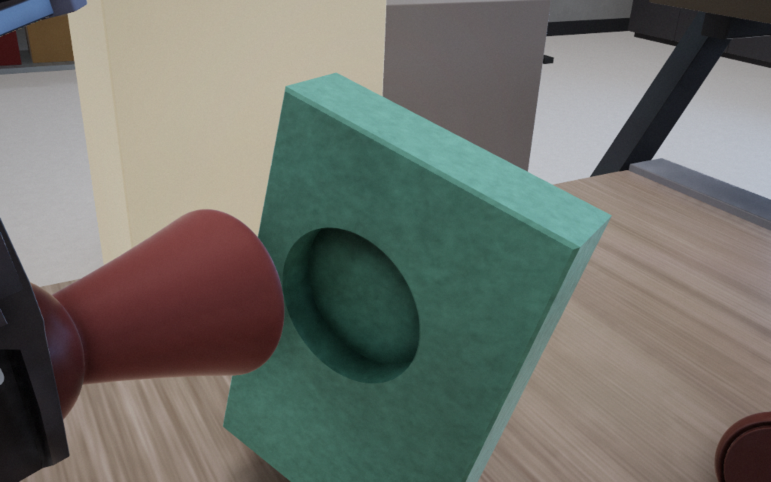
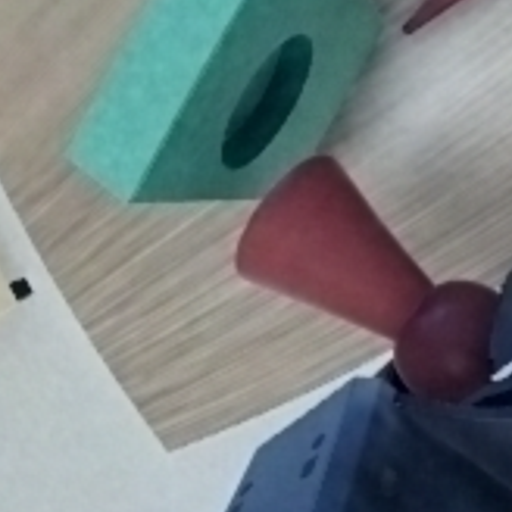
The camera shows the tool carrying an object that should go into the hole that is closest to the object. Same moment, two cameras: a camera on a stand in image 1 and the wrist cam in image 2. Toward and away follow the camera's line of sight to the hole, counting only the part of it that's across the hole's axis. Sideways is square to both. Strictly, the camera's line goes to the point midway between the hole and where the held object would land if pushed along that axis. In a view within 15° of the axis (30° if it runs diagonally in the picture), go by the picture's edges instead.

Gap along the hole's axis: 18 mm
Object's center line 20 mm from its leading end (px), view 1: (154, 315)
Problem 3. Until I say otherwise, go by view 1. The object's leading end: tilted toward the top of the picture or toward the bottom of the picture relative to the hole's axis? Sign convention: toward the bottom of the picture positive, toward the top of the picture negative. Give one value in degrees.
7
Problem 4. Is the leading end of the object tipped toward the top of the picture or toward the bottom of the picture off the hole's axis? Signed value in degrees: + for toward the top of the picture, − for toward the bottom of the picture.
-7
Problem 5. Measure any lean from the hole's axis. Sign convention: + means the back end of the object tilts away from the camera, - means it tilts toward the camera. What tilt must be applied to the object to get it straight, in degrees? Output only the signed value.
+5
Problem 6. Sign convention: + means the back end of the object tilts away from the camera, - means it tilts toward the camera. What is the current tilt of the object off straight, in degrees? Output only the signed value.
-5
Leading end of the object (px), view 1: (225, 290)
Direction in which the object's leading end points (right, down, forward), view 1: [0.55, -0.21, 0.81]
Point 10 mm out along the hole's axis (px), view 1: (320, 325)
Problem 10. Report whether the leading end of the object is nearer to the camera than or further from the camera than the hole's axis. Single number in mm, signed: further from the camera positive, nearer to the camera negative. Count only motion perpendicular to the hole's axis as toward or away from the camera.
13
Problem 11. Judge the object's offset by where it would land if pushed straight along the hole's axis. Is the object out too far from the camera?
Yes
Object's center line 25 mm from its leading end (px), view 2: (361, 271)
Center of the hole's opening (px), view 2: (269, 103)
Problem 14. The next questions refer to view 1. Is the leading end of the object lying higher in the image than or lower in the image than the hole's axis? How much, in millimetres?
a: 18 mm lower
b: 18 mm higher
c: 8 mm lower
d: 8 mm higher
b
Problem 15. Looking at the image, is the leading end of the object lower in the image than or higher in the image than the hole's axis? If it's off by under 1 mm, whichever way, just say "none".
Higher
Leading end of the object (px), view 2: (283, 214)
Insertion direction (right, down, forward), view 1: [0.55, -0.34, 0.76]
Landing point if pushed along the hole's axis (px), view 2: (227, 178)
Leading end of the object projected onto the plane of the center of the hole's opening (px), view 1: (276, 262)
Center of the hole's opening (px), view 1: (347, 307)
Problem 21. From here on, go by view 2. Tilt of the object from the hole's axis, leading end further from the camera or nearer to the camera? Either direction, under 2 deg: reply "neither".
Further
